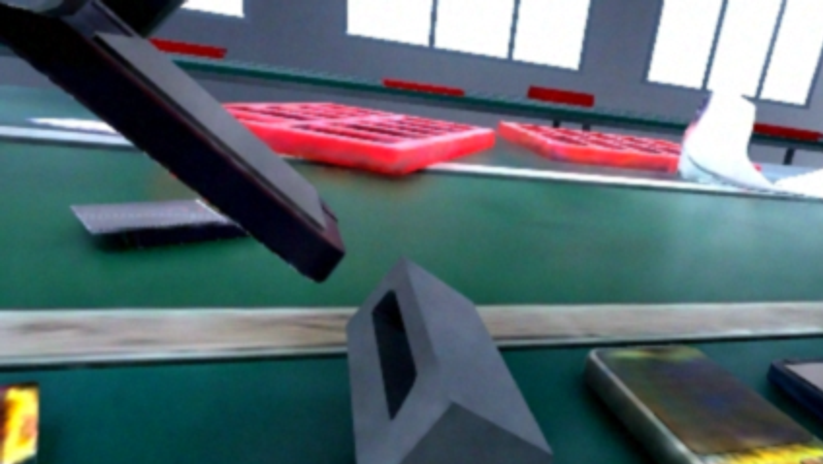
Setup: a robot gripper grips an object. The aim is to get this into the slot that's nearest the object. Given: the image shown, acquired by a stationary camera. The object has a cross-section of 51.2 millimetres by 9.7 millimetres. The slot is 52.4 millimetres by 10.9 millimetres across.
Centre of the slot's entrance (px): [392, 343]
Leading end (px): [329, 242]
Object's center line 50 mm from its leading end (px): [139, 83]
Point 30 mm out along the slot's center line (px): [288, 284]
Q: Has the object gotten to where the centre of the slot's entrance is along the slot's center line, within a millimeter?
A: No
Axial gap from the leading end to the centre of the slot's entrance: 26.4 mm
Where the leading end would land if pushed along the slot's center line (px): [414, 296]
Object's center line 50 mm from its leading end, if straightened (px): [118, 109]
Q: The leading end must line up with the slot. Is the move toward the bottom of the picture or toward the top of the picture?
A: Down
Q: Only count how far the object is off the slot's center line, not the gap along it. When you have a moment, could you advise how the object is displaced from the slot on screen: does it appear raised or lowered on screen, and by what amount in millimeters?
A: Raised, 13.6 mm
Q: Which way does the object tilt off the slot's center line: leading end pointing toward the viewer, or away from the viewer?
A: Away
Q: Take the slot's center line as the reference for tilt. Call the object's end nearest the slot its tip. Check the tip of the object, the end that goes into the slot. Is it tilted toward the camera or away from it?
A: Away from it
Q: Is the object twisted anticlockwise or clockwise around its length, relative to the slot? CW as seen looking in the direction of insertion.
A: Anticlockwise
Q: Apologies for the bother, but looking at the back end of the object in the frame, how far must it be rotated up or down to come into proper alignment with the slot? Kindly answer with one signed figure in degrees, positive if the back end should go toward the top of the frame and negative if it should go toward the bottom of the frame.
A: -8°
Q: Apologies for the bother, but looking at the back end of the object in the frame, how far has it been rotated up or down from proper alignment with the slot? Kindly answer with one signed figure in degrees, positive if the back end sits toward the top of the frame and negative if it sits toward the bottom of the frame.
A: +8°
